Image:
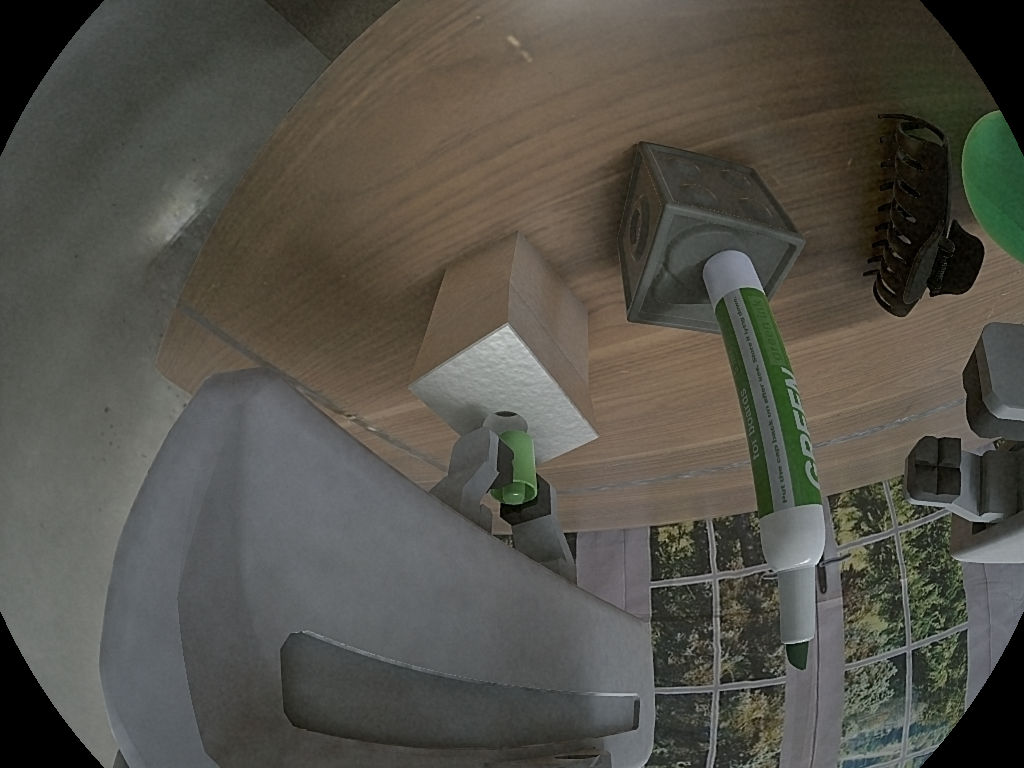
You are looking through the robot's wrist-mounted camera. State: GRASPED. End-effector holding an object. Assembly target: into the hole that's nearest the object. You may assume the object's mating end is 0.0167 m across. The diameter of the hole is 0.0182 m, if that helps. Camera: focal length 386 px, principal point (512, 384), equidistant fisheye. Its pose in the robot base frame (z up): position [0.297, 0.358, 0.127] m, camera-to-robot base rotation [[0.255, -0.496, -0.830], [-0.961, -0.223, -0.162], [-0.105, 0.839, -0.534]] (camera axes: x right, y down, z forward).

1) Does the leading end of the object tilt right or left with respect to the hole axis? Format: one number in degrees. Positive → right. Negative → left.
0
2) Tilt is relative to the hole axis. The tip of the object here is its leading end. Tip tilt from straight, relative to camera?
4° toward the camera.
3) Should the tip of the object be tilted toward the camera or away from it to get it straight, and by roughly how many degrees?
Away from the camera, 4°
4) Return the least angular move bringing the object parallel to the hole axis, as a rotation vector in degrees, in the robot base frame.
[-1, 3, 0]
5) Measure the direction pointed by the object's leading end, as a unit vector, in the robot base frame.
[-0.28, 0.02, -0.96]
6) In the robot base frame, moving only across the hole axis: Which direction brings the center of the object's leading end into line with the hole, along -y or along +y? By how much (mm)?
4.7 mm +y
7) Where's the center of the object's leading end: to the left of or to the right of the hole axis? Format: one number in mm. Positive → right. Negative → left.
3.7
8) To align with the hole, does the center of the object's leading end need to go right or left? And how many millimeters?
3.7 mm left
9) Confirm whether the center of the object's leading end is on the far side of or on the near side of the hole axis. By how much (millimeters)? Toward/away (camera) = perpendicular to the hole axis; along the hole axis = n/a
4.5 mm to the far side
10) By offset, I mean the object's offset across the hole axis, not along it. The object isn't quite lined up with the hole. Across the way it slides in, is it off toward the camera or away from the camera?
away
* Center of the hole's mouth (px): (505, 427)
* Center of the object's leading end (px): (514, 442)
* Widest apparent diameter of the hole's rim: 45 px
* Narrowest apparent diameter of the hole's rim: 32 px
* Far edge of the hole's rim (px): (505, 443)
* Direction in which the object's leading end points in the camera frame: [0.01, -0.67, 0.74]
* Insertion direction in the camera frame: [0.01, -0.62, 0.79]
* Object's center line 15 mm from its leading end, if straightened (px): (513, 471)
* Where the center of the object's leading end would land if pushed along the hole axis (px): (514, 435)
